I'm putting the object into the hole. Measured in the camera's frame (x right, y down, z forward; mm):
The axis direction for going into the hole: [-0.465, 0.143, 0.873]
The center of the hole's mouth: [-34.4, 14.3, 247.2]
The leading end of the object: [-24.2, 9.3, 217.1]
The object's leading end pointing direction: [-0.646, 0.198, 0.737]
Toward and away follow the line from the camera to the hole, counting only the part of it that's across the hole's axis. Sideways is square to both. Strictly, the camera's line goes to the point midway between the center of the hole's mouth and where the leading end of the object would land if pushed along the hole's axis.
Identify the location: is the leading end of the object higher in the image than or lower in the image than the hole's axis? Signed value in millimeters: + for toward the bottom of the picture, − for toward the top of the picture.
-1.7
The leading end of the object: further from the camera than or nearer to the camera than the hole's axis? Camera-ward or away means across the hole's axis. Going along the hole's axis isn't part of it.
Nearer
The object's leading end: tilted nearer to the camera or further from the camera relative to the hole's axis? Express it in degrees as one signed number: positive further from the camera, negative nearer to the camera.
-13
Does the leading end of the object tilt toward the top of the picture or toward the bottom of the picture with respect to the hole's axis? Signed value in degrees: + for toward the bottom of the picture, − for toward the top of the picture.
0
